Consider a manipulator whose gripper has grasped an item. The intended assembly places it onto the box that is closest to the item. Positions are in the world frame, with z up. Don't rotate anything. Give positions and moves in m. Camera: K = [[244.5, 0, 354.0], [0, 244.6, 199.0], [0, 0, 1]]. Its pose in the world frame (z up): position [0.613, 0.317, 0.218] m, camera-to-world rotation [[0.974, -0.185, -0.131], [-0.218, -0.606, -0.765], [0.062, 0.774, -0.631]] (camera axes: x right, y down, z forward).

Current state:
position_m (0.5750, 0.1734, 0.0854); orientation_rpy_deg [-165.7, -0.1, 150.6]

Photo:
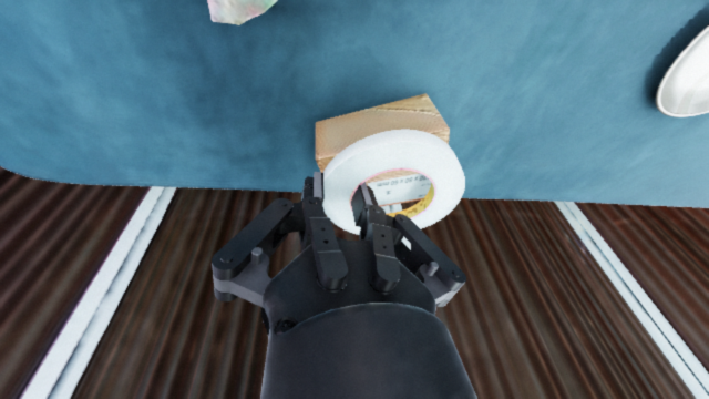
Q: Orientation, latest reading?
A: [-165.7, -0.1, 150.6]
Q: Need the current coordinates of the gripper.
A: (0.5750, 0.1734, 0.0854)
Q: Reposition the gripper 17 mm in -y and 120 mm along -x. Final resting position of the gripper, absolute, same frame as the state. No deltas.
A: (0.4550, 0.1564, 0.0854)
